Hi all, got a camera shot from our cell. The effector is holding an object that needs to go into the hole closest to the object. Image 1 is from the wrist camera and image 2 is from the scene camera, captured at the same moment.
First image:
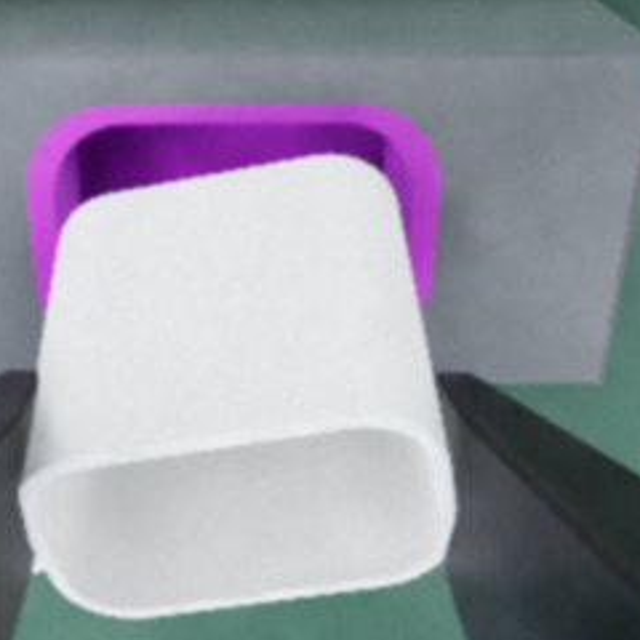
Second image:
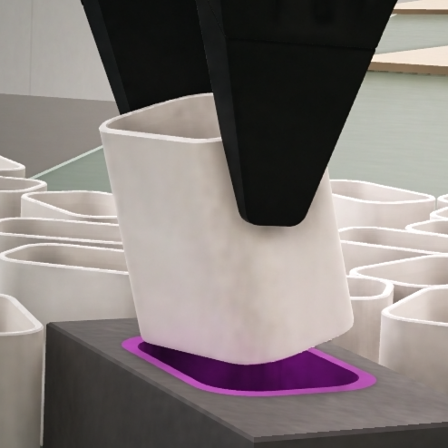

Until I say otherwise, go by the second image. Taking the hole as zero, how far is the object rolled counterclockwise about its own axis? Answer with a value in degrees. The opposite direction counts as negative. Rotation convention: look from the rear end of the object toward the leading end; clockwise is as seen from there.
12
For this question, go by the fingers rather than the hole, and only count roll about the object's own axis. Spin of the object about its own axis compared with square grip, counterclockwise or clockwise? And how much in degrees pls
Counterclockwise, 13°
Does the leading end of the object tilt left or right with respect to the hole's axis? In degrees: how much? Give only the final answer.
Right, 13°
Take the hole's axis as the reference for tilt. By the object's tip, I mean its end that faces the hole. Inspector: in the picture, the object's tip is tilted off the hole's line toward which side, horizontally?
Right
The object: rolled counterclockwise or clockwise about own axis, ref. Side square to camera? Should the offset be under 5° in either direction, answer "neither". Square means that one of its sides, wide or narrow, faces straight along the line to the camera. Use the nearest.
Counterclockwise
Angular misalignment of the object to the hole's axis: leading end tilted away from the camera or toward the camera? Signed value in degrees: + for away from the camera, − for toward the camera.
6
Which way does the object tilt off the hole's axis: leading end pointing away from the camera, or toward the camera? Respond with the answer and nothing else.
Away
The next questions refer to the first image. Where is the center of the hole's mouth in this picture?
(233, 237)
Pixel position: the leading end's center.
(234, 257)
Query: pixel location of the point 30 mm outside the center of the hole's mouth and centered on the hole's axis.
(237, 353)
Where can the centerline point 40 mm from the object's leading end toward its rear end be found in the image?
(239, 512)
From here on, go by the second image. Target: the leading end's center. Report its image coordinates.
(246, 331)
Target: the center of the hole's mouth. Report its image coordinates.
(246, 361)
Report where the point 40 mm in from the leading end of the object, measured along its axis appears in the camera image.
(207, 126)
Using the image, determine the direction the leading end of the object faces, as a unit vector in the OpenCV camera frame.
[0.16, 0.95, 0.28]
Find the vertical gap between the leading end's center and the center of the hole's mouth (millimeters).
5.7 mm
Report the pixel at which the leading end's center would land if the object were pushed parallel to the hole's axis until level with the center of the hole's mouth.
(245, 361)
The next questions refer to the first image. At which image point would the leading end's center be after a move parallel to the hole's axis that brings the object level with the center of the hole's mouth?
(234, 239)
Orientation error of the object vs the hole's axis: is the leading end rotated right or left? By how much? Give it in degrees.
Right, 1°
